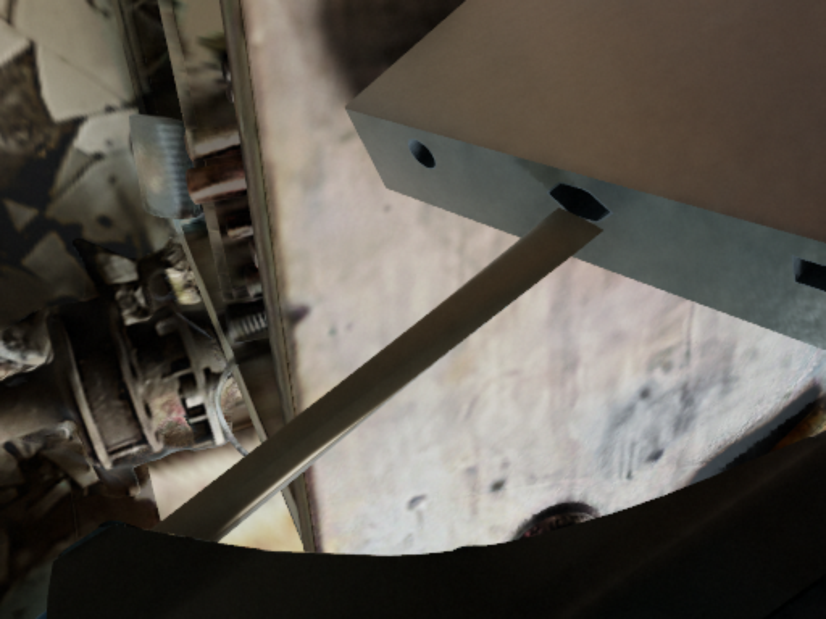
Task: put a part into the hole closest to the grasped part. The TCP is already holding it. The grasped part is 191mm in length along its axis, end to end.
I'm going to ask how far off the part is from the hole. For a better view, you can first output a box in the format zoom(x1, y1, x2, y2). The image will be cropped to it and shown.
zoom(400, 130, 670, 400)
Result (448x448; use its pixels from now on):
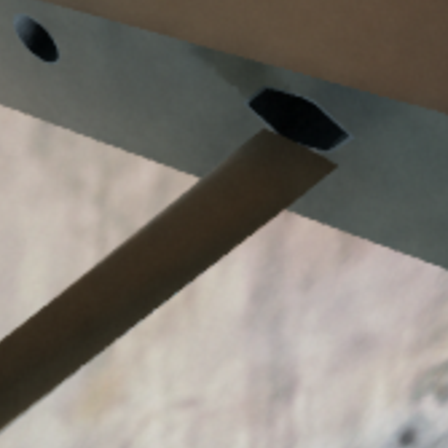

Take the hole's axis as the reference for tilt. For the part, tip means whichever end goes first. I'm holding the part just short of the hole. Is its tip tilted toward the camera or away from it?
Toward the camera.

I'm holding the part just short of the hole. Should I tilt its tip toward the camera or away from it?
Away from the camera.

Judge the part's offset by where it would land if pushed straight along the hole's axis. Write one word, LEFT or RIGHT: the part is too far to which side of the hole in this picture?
RIGHT

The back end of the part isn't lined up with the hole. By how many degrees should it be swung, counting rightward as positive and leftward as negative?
+7°

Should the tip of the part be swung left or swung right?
It should be swung left.

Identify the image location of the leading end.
(300, 146)

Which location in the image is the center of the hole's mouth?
(296, 119)

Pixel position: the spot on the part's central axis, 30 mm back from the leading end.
(112, 297)

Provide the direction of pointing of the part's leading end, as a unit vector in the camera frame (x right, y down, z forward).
[0.77, -0.60, 0.22]

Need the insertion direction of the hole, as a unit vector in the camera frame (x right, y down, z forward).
[0.67, -0.68, 0.30]

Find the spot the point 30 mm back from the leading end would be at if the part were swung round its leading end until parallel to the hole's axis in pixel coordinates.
(140, 317)

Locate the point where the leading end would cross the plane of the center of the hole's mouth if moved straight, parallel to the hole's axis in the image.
(311, 133)
